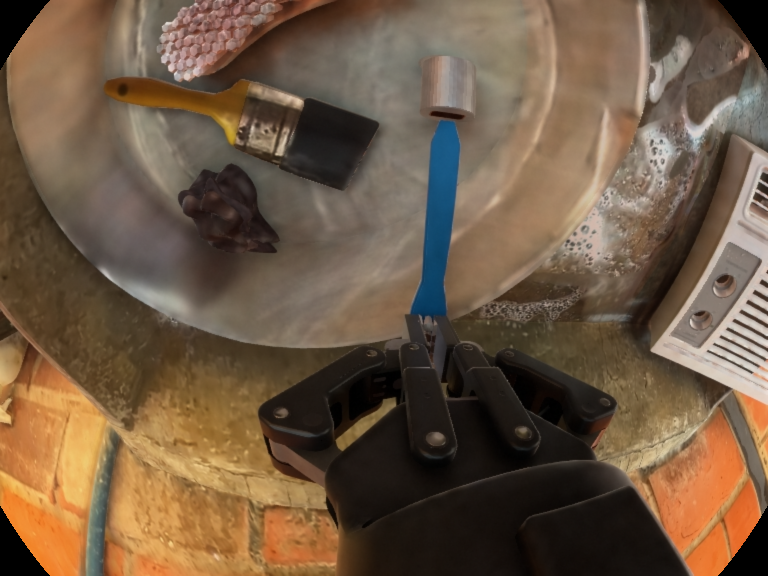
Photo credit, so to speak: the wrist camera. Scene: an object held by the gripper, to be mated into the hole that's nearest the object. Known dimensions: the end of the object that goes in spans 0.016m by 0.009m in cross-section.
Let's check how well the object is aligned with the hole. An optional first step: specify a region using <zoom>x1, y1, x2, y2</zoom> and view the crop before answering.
<zoom>340, 80, 510, 250</zoom>
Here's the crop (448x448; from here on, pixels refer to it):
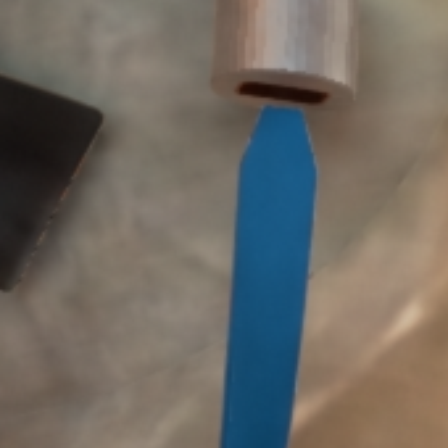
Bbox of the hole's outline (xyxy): [235, 80, 330, 105]
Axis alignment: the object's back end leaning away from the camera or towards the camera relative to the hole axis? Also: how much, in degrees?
Away, 1°
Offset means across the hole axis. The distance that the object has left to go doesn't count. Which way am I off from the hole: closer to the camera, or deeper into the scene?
Closer to the camera.
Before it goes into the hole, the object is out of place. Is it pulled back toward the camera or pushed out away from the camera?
Pulled back
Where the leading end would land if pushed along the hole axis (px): (283, 88)
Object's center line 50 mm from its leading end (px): (263, 349)
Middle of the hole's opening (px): (282, 93)
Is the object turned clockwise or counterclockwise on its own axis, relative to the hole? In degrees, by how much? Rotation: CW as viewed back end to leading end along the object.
Counterclockwise, 9°
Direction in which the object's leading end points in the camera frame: [0.06, -0.95, -0.32]
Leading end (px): (281, 109)
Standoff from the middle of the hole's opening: 0.46 cm
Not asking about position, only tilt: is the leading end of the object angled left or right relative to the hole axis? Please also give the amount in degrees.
0°
